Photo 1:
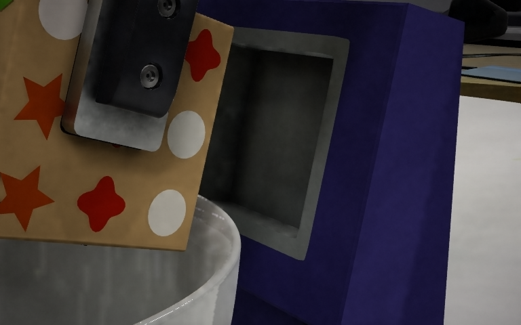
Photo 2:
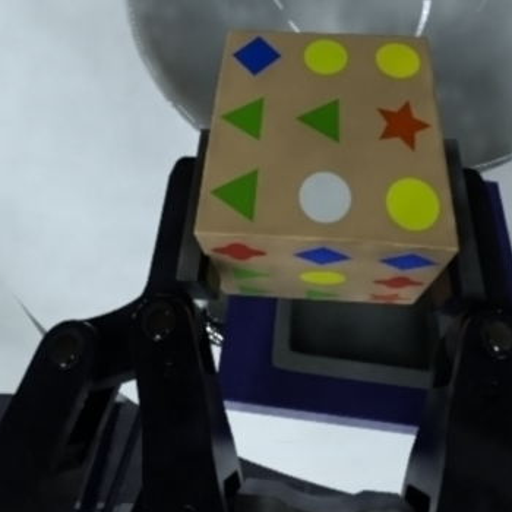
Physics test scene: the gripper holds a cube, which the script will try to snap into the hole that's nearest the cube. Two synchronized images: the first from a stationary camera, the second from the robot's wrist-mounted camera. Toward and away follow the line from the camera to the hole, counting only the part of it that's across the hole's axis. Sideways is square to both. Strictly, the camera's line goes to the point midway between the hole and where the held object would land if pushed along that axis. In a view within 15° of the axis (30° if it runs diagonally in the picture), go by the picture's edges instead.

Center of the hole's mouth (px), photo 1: [258, 133]
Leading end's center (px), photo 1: [144, 125]
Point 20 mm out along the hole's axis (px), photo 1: [210, 126]
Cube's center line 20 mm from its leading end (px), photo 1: [79, 111]
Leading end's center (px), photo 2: [319, 206]
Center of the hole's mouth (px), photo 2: [364, 278]
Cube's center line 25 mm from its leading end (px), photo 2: [320, 172]
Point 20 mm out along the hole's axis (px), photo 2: [376, 261]
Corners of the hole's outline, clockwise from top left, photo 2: [299, 200], [427, 218], [444, 373], [287, 352]
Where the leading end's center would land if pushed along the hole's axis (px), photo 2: [296, 267]
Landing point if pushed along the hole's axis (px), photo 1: [313, 149]
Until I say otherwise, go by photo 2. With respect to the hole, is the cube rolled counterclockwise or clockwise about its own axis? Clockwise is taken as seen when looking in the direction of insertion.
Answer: Counterclockwise
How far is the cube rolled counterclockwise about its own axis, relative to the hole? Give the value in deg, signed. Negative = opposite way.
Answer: 3
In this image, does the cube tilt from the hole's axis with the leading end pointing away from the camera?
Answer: Yes
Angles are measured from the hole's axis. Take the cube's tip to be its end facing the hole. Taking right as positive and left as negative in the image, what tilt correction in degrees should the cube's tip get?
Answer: -5°
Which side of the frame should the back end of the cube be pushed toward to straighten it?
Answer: Right
